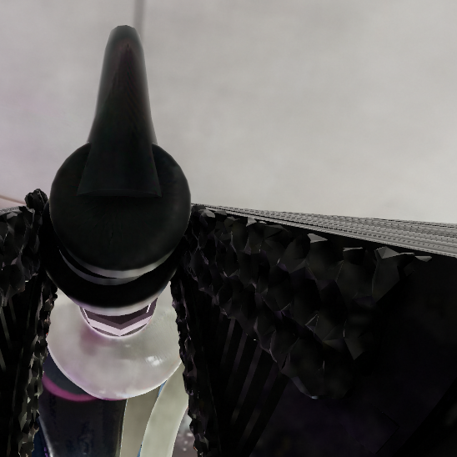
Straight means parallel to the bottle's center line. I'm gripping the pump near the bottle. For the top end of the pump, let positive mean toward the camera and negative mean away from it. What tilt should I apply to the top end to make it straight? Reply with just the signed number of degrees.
-7.8
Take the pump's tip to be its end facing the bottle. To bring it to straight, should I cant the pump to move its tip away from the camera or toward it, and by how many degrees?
Tip toward the camera, 7.8°
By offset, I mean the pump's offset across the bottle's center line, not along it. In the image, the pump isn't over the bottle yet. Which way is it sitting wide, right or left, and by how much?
Left, 1.9 mm
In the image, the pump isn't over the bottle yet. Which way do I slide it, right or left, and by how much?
Right, 1.9 mm
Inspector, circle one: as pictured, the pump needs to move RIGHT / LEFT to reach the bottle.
Right
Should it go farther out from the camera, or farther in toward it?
Farther in toward the camera, 3.2 mm.
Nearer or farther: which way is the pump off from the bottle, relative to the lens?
Farther
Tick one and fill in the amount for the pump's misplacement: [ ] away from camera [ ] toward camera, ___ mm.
Away from camera, 3.2 mm
